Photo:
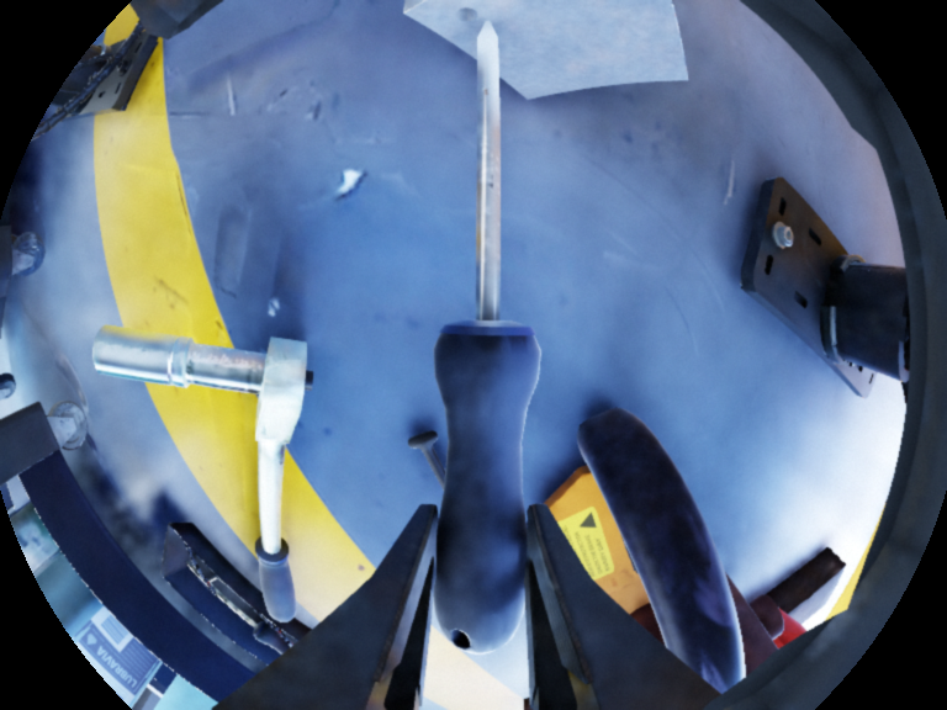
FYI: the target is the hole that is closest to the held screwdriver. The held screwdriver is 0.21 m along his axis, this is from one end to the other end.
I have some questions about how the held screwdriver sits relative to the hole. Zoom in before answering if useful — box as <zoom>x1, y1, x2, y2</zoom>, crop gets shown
<zoom>430, 0, 560, 130</zoom>
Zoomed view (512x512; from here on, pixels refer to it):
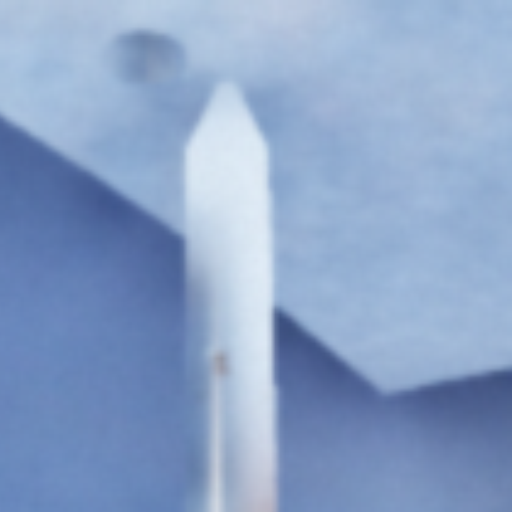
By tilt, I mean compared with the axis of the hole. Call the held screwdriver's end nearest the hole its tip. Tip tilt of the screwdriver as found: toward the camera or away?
As found, the tip is tilted 6° away from the camera.
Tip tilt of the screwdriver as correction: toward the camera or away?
As correction, the tip should be tilted 6° toward the camera.
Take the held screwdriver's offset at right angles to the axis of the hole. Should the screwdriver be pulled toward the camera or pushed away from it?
pulled
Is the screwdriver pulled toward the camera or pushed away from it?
pushed
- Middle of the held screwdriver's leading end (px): (226, 87)
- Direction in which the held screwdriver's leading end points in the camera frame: [0.01, -0.99, -0.13]
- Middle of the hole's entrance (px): (143, 57)
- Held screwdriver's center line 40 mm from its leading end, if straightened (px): (230, 492)
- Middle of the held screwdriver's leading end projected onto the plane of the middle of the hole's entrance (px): (226, 84)
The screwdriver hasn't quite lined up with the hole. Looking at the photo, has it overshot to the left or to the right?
It has overshot to the right.
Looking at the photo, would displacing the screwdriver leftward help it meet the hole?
Yes
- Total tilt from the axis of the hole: 6°
